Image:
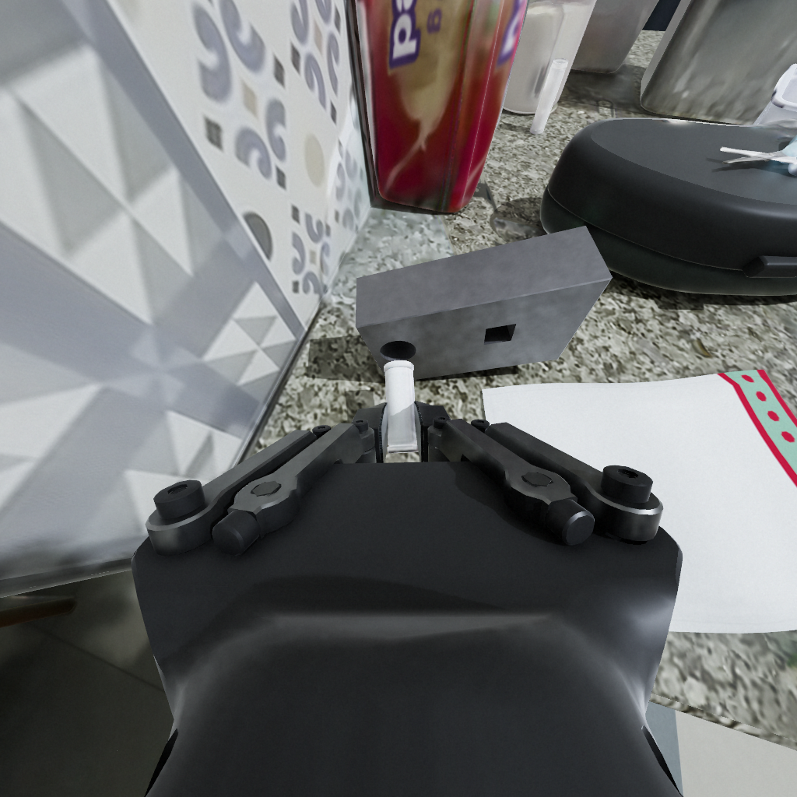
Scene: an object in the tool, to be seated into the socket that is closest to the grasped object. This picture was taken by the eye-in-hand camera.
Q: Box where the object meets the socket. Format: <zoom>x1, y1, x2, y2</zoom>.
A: <zoom>290, 320, 460, 490</zoom>
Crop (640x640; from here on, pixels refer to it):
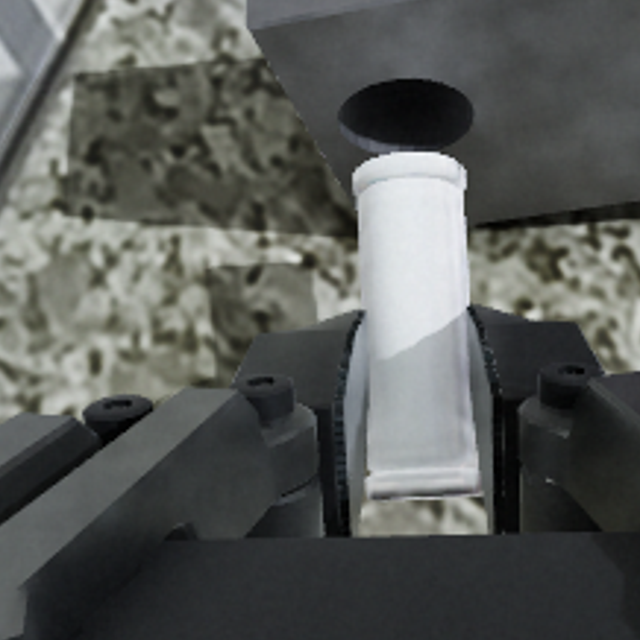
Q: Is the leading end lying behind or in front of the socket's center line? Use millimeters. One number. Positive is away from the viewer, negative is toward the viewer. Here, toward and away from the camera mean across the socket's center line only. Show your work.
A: Leading end at [408, 171], socket at [405, 119]
Gap along the axis ≈ 9.8 mm
Pushed straight in, it lands at [405, 121]
Its miss has a component of 1.3 px away from the viewer
Scale that way ≈ 3.32 px/mm
Offset = 1.3 / 3.32 = 0.4 mm
Answer: 0.4
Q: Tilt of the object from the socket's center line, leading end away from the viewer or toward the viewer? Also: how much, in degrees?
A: toward, 10°
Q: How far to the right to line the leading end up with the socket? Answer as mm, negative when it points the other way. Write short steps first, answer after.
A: Leading end at [408, 171], socket at [405, 119]
Gap along the axis ≈ 9.8 mm
Pushed straight in, it lands at [405, 121]
Its miss has a component of 0.2 px to the left
Scale that way ≈ 5.93 px/mm
Offset = 0.2 / 5.93 = 0.0 mm
Answer: 0.0
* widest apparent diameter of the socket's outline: 137 px
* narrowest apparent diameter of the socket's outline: 77 px
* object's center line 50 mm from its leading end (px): [424, 478]
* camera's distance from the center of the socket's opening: 16.4 cm
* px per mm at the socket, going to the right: 5.9
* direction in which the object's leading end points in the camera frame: [-0.05, -0.97, 0.23]
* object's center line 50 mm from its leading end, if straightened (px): [424, 470]
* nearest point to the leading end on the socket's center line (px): [408, 170]
